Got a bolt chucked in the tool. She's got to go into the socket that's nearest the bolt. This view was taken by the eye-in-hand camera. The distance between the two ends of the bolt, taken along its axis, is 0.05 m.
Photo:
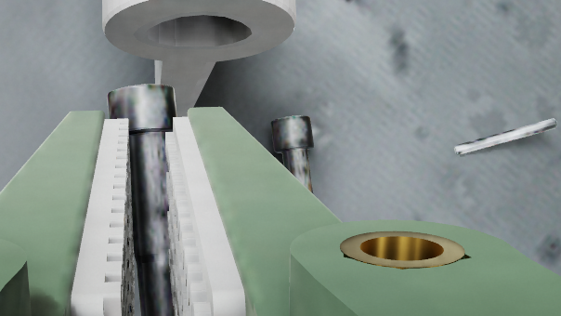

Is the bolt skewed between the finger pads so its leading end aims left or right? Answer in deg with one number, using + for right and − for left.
-3

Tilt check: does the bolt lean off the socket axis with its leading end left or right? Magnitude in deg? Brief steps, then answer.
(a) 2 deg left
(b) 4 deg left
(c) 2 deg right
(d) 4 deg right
Leading end at [140, 88]
20 mm back along its center line: [154, 235]
If it were straight, that would be at [142, 234]
The difference has a component of 11.6 px right
At about 7.5 px/mm, that's 11.6 / 7.5 = 1.5 mm
Its rear end leans asin(1.5 / 20) = 4° that way, so its leading end points left
Answer: b

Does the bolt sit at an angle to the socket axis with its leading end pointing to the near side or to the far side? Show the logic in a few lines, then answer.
Leading end at [140, 88]
20 mm back along its center line: [154, 235]
If it were straight, that would be at [142, 234]
The difference has a component of 1.9 px to the far side
At about 1.15 px/mm, that's 1.9 / 1.15 = 1.7 mm
Its rear end leans asin(1.7 / 20) = 5° that way, so its leading end points to the near side
Answer: near side

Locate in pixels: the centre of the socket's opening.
[199, 31]

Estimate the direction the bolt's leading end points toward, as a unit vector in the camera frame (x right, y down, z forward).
[-0.10, -0.99, 0.06]

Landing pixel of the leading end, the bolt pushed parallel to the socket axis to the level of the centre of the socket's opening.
[139, 32]
